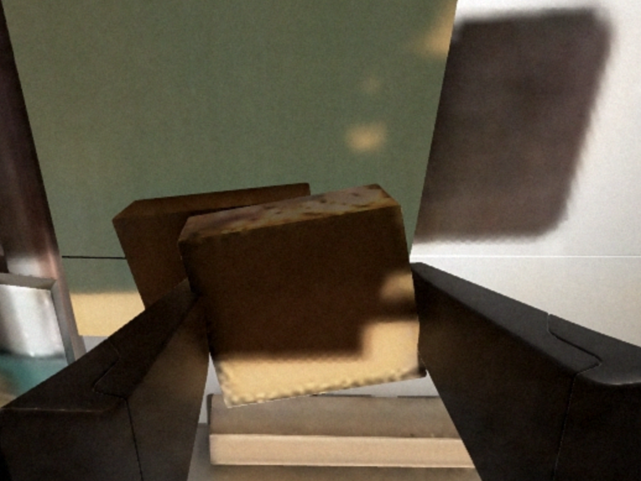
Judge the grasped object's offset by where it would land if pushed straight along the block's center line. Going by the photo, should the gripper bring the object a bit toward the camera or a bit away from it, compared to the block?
A bit away from the camera, 3.4 mm.
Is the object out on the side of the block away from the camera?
No
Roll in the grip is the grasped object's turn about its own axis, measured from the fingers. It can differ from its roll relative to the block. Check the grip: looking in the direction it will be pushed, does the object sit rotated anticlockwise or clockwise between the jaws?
It sits rotated anticlockwise between the jaws.
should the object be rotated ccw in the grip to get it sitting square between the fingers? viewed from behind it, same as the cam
no
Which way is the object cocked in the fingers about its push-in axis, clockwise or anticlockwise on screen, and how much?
anticlockwise, 8°
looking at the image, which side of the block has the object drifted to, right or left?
right
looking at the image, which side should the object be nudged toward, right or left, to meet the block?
left
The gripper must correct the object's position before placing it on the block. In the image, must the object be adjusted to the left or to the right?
To the left
